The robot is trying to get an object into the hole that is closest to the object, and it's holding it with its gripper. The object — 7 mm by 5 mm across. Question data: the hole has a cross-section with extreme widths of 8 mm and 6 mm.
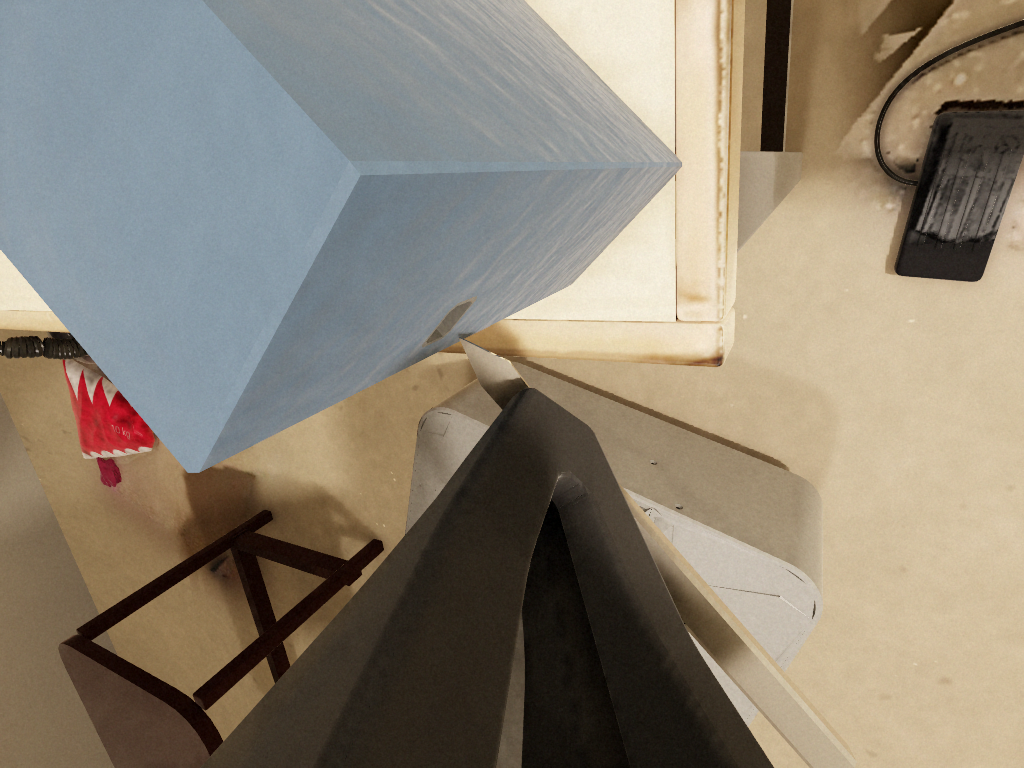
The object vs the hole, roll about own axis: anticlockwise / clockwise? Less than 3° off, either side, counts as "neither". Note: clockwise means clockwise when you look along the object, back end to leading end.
Clockwise

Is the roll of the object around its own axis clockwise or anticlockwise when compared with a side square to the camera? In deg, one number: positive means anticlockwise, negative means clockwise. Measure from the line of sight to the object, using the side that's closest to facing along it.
16

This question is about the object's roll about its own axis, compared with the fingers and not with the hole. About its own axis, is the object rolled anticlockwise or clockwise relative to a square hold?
Clockwise

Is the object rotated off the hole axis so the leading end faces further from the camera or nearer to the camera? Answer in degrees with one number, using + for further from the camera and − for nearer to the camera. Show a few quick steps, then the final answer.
If it were straight, the object would be seen about 79° from end-on
It's seen about 88° from end-on
Its back end leans 88 - 79 = 9° further from the camera, so its leading end points nearer to the camera
=> -9

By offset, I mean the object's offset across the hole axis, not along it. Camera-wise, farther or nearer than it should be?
Farther

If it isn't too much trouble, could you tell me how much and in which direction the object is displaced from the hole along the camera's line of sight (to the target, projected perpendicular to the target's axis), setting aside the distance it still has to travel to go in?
7.9 mm away from the camera
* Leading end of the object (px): [459, 336]
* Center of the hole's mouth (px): [449, 322]
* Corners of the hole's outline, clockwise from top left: [452, 307], [475, 298], [446, 334], [423, 345]
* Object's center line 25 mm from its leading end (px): [562, 454]
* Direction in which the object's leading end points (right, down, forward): [-0.66, -0.75, -0.10]
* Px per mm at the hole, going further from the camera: 1.6
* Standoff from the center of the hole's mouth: 1.0 mm
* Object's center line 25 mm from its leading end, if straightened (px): [567, 456]
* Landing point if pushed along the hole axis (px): [455, 332]
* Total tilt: 10°
